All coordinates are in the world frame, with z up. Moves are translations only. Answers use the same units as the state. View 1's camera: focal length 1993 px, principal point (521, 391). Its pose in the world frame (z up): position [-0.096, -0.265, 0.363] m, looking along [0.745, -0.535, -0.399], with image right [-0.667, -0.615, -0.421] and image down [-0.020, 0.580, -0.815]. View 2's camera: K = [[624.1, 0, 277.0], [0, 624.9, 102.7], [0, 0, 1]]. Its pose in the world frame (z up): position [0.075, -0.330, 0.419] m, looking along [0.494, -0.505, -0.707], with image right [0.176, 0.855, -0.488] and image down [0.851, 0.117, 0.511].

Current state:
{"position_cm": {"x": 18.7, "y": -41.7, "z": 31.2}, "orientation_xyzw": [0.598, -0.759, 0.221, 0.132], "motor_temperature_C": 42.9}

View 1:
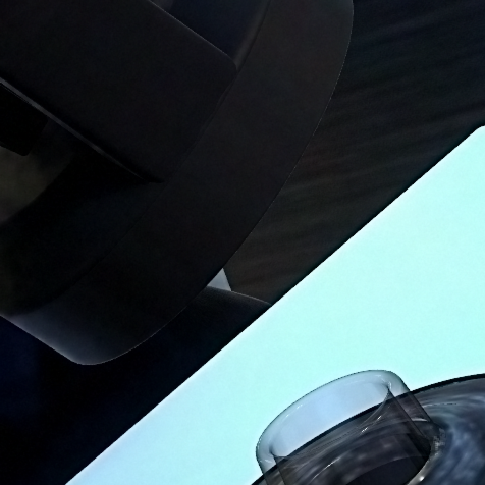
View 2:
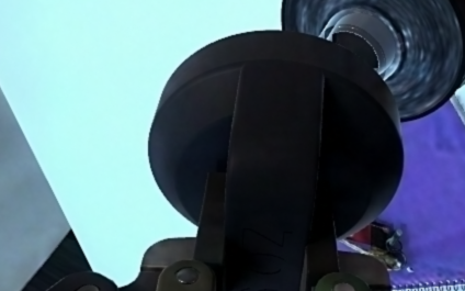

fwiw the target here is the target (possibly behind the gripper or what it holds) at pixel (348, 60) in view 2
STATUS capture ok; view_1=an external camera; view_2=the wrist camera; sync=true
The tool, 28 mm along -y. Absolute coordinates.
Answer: {"x": 18.7, "y": -44.5, "z": 31.2}

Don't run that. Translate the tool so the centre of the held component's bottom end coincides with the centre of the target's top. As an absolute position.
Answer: {"x": 18.6, "y": -41.4, "z": 26.5}

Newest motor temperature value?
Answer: 42.9 C
